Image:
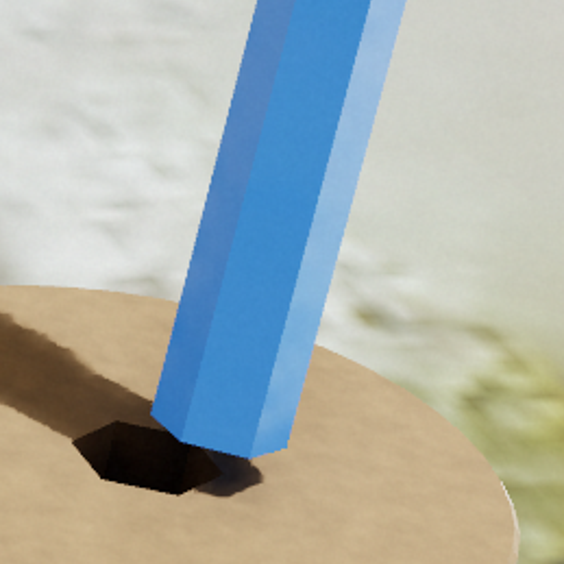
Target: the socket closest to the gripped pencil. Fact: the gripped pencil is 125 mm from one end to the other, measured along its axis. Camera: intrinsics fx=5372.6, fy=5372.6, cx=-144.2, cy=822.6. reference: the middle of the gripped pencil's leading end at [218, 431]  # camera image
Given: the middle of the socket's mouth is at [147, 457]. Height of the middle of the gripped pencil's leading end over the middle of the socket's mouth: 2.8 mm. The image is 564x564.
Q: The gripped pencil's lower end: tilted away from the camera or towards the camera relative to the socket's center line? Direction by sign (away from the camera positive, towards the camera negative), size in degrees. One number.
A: -8
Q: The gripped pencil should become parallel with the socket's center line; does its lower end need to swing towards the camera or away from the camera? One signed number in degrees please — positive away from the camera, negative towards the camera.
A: 8
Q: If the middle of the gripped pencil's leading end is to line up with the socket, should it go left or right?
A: Left
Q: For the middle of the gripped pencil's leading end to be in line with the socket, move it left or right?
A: Left
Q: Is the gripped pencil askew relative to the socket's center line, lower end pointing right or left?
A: Left
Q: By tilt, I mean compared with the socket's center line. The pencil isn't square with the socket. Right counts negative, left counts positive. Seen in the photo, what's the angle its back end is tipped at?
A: -2°
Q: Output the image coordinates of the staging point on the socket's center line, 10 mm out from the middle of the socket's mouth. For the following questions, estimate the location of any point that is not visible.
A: [175, 326]
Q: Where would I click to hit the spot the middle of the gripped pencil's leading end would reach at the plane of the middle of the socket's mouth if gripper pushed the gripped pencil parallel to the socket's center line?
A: [210, 468]
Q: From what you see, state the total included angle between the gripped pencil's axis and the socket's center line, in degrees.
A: 8°
